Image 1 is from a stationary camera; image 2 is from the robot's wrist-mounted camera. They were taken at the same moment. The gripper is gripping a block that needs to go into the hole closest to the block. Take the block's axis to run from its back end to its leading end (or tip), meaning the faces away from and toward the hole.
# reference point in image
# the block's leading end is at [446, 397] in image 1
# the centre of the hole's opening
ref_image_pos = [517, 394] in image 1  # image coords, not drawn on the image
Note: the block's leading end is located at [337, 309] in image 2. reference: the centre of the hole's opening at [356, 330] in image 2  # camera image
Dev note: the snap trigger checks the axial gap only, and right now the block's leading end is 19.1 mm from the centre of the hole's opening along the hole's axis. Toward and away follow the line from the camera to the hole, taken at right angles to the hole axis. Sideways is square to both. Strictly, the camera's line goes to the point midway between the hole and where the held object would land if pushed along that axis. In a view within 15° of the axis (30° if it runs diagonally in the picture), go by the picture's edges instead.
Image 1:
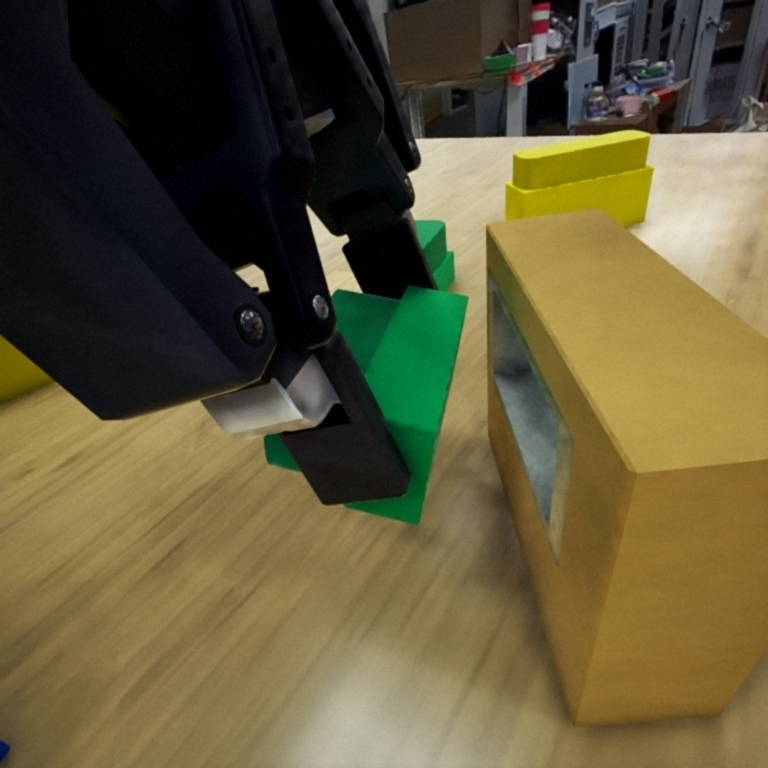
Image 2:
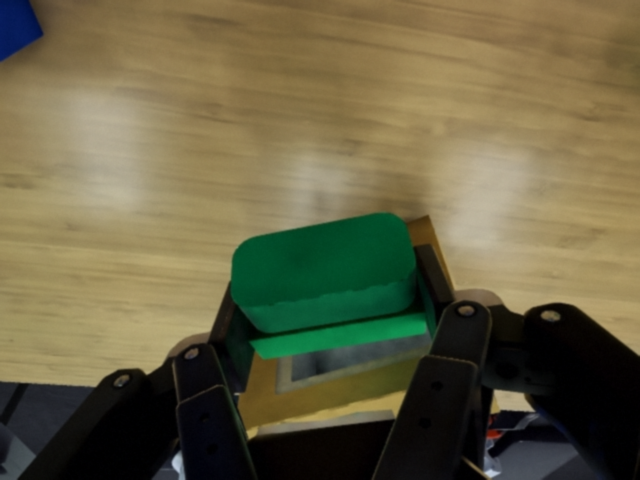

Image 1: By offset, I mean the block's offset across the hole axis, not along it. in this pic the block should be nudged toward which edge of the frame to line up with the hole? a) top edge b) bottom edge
b

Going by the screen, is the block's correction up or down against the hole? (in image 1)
The correction is down on the screen.

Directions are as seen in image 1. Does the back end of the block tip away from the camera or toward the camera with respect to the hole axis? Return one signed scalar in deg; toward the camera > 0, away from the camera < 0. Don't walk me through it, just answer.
-4

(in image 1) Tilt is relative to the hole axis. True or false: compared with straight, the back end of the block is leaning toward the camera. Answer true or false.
false

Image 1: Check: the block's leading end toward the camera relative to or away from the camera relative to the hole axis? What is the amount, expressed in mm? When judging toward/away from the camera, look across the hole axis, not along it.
toward, 1.4 mm

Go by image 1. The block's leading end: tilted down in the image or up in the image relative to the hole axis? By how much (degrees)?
down, 19°

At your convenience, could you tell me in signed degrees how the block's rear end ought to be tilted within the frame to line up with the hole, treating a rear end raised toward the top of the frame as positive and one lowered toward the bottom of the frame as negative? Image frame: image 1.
-19°
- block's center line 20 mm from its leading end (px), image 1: [375, 382]
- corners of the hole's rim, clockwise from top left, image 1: [493, 288], [559, 427], [548, 529], [493, 374]
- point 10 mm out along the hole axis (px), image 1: [480, 398]
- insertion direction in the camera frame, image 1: [0.99, -0.12, -0.06]
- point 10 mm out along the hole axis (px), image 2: [347, 317]
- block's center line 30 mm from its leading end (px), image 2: [324, 272]
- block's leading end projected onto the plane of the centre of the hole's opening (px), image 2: [356, 333]
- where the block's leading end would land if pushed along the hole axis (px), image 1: [518, 389]

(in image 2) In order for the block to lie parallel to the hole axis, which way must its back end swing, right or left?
left

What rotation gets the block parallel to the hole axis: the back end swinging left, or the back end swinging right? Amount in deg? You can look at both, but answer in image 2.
left, 8°
